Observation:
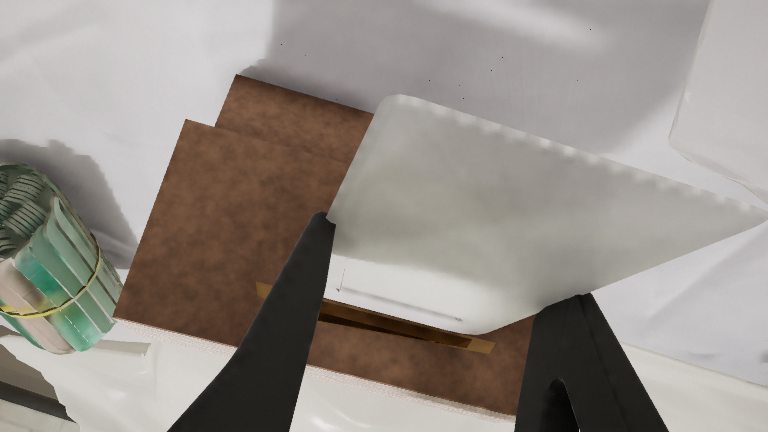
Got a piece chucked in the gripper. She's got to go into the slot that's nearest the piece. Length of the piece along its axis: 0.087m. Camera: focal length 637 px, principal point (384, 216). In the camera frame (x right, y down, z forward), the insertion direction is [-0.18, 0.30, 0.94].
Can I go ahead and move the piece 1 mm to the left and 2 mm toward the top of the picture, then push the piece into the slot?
Not yet. That move goes the wrong way. Tilt the piece's back end 3.4 degrees to the left, pivoting on its leading end. Move the piece 1 mm to the left and 2 mm toward the bottom of the picture. Then guide it straight in.
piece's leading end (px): (386, 313)
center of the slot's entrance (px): (375, 325)
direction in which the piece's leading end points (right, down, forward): [-0.24, 0.32, 0.92]
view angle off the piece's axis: 17.4 degrees
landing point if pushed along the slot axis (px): (380, 318)
